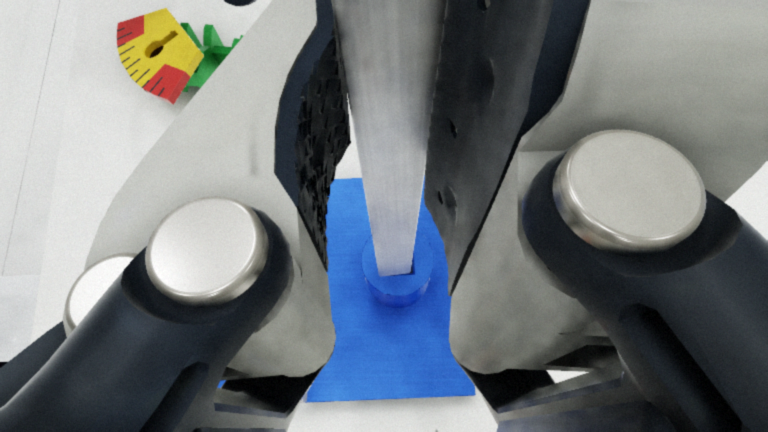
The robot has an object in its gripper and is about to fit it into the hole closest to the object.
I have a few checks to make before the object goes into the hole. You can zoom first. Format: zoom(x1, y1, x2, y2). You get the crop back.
zoom(350, 200, 460, 310)
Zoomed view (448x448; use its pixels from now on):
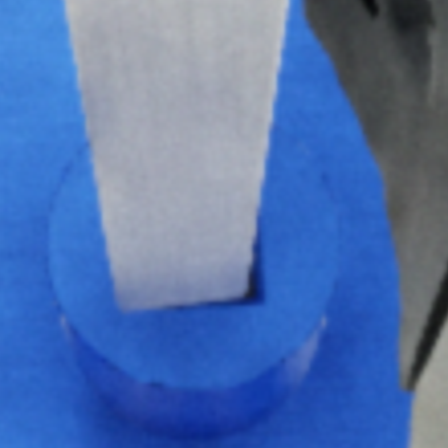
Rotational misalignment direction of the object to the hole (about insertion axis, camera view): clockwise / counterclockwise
counterclockwise
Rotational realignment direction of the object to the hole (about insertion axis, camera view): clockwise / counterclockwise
clockwise
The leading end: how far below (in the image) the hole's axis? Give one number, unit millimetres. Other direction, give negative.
5.0
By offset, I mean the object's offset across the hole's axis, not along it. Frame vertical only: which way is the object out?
Toward the bottom
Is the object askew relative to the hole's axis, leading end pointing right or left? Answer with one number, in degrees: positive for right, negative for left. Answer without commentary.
0
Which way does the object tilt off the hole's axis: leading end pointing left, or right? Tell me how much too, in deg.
0°
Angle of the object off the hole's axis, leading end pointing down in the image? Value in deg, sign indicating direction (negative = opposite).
0
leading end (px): (174, 243)
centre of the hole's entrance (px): (193, 241)
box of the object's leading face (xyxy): [104, 175, 247, 314]
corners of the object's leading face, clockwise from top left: (104, 190), (229, 175), (247, 298), (118, 314)
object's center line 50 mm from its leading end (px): (170, 90)
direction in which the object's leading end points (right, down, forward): [0.03, 0.35, 0.94]
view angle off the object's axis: 15°
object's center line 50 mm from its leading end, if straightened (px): (169, 90)
